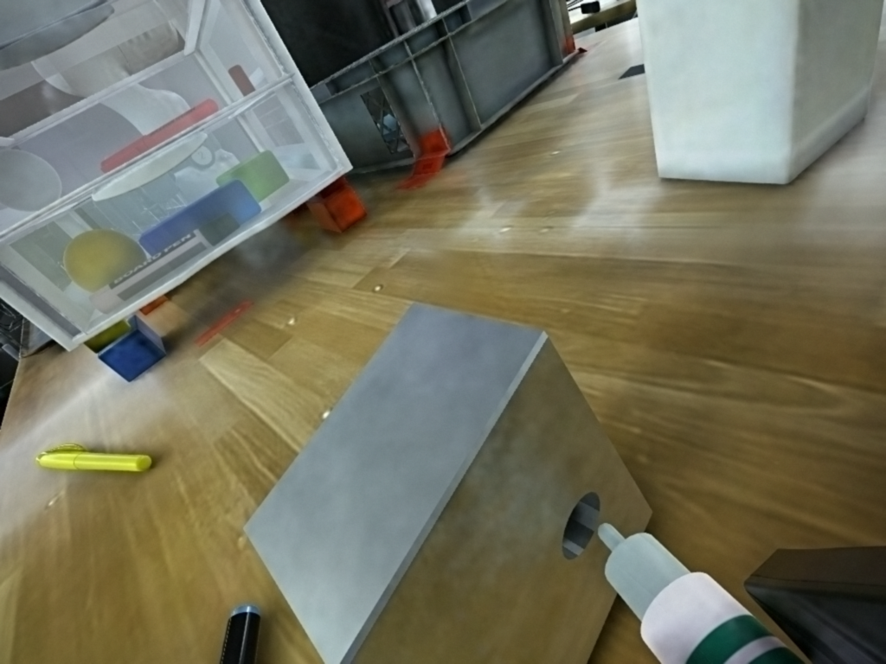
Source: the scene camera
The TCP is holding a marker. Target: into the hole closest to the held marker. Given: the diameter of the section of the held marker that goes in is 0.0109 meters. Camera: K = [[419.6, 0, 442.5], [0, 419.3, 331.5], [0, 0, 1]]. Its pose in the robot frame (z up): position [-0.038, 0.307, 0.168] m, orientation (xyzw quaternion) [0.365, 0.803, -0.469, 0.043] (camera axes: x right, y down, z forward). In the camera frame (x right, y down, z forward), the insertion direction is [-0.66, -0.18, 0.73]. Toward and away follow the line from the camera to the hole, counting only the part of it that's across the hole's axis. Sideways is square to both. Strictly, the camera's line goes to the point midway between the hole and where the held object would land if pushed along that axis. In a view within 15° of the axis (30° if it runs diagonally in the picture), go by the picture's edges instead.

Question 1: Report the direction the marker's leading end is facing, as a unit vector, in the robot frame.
[-0.20, -0.97, -0.15]

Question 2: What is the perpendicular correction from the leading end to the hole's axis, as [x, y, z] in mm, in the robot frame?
[1.9, 0.3, 0.7]

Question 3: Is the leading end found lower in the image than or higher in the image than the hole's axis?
higher

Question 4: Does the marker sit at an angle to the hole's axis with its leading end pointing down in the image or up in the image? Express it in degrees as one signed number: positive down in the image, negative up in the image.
-17

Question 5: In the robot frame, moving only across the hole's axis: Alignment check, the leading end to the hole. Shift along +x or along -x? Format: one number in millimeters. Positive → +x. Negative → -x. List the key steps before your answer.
Move down in the image ≈ 1.6 mm, along [0.94, 0.16, -0.29]
Move farther from the camera ≈ -1.2 mm, along [-0.29, -0.05, -0.96]
x: 1.6 × 0.94 + -1.2 × -0.29 = 1.9 mm
So: 1.9

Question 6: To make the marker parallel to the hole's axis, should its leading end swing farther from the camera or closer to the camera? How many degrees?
15° closer

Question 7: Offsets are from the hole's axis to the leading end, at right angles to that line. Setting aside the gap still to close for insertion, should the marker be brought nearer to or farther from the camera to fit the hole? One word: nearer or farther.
nearer

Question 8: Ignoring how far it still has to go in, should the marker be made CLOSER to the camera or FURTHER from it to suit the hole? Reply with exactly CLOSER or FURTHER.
CLOSER

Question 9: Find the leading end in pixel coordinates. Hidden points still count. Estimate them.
x=601, y=526

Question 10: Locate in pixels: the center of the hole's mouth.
x=582, y=525

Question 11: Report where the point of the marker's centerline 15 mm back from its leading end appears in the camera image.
x=663, y=594

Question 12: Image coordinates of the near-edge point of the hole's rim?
x=568, y=518

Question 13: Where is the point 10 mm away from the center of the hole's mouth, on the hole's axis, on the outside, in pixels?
x=633, y=555

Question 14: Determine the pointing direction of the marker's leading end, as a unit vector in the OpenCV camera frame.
[-0.33, -0.30, 0.90]

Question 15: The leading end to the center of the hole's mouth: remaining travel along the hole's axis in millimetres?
2.8 mm

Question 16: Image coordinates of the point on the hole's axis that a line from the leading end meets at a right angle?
x=595, y=533
